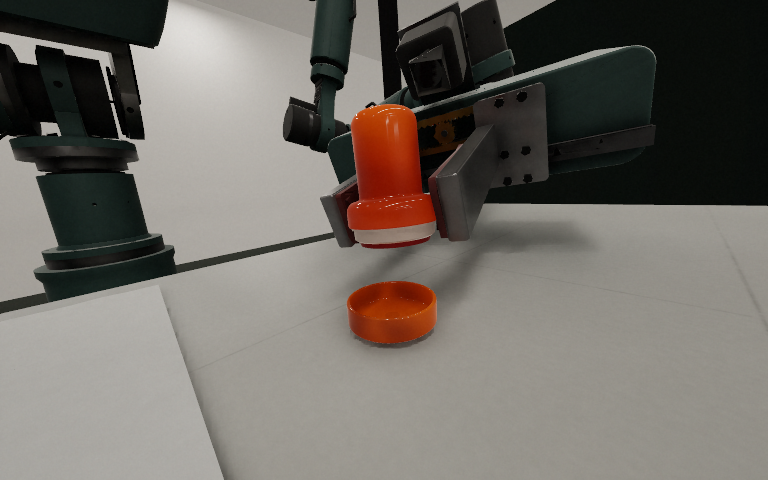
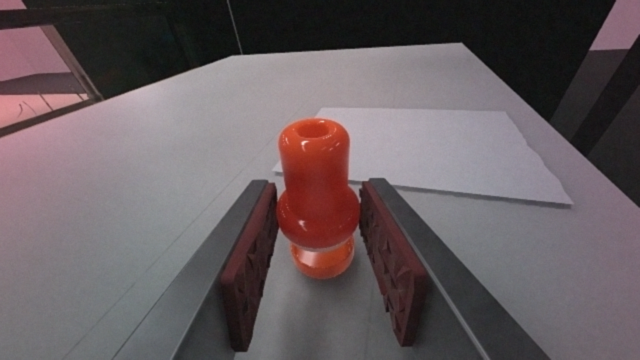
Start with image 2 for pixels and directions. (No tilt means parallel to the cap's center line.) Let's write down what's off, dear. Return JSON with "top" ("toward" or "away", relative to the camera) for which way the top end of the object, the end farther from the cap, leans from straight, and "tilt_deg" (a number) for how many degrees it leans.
{"top": "toward", "tilt_deg": 1.6}
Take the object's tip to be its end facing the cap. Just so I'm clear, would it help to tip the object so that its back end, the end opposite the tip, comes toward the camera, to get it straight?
No
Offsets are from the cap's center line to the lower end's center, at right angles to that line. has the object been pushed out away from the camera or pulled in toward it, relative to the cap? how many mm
pulled in toward the camera, 5.7 mm
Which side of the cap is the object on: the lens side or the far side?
the lens side
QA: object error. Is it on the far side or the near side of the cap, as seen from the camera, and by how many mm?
Near side, 5.7 mm
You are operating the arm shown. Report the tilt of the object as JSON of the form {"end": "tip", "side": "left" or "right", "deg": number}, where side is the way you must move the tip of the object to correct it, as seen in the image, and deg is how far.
{"end": "tip", "side": "right", "deg": 2.9}
